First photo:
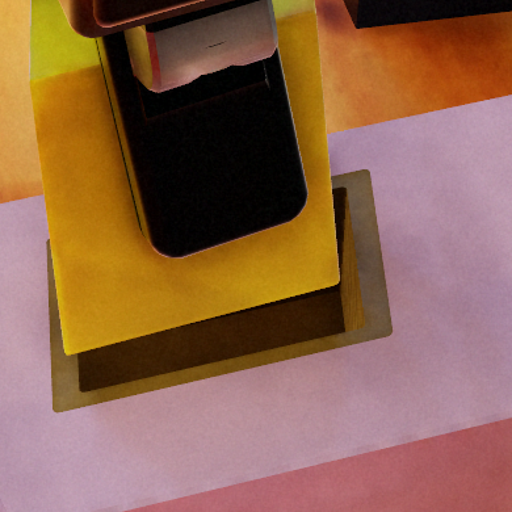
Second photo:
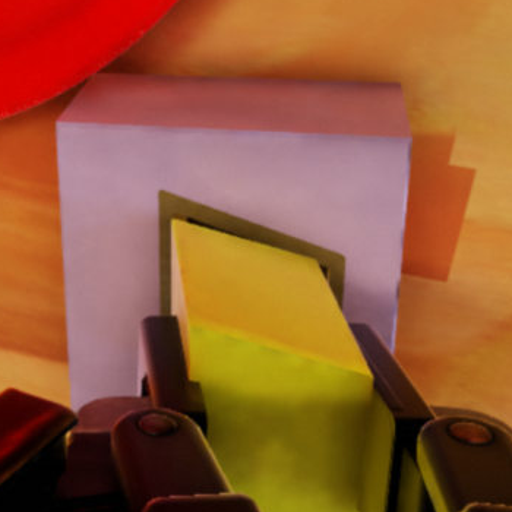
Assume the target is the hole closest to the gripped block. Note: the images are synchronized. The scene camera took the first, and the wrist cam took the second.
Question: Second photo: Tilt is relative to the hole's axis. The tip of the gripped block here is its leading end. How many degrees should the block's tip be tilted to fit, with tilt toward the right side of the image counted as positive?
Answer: 12°
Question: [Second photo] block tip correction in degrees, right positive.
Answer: 12
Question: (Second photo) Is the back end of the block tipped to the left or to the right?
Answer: right
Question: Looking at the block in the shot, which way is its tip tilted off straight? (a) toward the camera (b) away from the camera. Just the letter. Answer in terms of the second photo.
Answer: b
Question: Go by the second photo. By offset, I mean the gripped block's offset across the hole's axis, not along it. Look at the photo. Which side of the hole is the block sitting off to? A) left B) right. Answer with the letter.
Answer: A
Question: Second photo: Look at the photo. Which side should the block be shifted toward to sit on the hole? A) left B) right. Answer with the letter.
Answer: B
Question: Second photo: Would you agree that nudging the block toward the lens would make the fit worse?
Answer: Yes
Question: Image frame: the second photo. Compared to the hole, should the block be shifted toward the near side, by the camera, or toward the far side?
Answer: Toward the far side, 2.8 mm.
